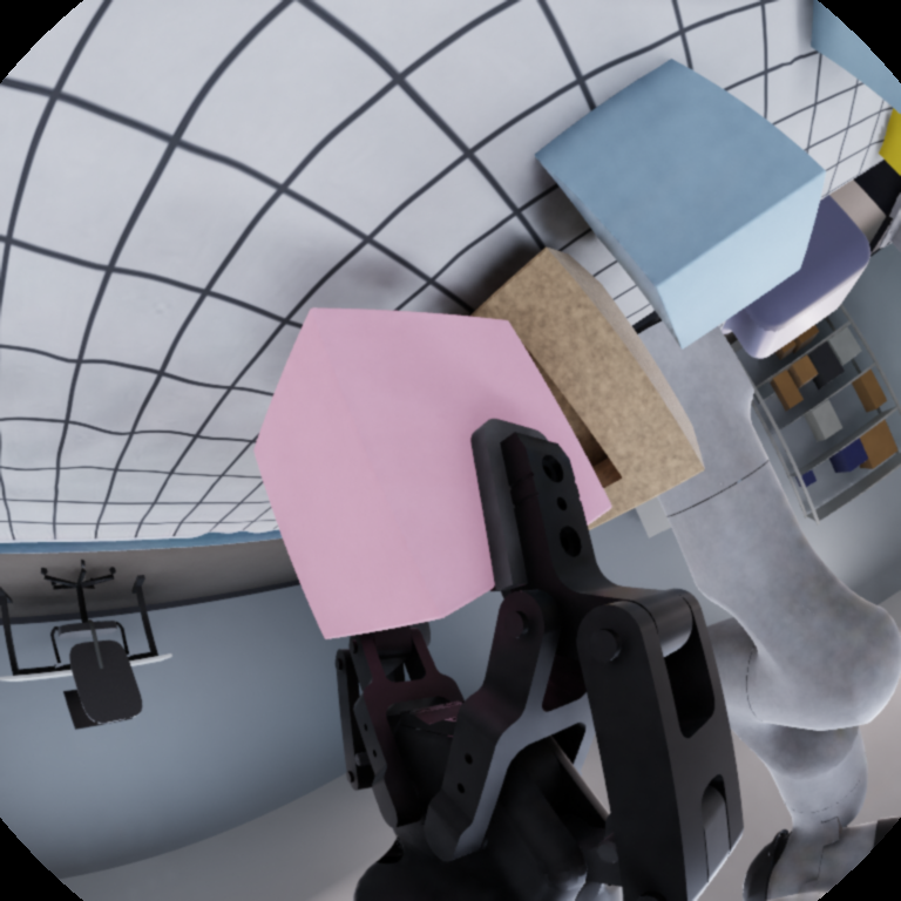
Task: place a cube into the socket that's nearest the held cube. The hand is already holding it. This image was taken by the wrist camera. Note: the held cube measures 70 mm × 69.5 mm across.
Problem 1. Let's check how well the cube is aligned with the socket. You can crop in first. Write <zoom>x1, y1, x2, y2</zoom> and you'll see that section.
<zoom>230, 180, 730, 680</zoom>
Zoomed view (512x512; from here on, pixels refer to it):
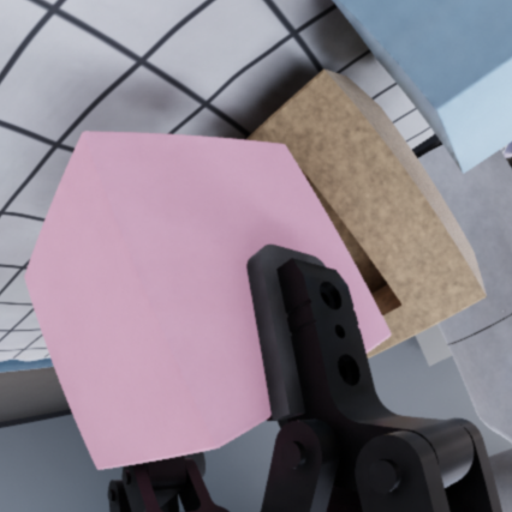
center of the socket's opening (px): (286, 279)
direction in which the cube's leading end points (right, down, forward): [0.72, -0.17, 0.68]
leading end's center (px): (267, 283)
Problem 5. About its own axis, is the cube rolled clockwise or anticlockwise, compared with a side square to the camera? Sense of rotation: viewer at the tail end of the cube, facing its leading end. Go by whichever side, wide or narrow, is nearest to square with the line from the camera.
anticlockwise
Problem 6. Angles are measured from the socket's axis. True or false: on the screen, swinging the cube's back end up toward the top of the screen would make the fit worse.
True
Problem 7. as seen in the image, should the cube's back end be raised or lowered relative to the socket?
it should be lowered.
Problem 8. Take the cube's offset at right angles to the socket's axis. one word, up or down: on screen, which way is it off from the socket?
up
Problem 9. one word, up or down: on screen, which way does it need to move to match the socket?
down
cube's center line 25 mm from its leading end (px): (216, 298)
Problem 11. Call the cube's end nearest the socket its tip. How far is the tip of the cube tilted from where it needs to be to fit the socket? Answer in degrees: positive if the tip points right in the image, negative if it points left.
+20.5°
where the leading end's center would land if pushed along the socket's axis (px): (290, 255)
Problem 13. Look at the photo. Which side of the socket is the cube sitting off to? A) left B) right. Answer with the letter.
B
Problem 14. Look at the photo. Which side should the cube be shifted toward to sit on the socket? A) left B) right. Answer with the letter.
A
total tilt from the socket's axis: 22.3°
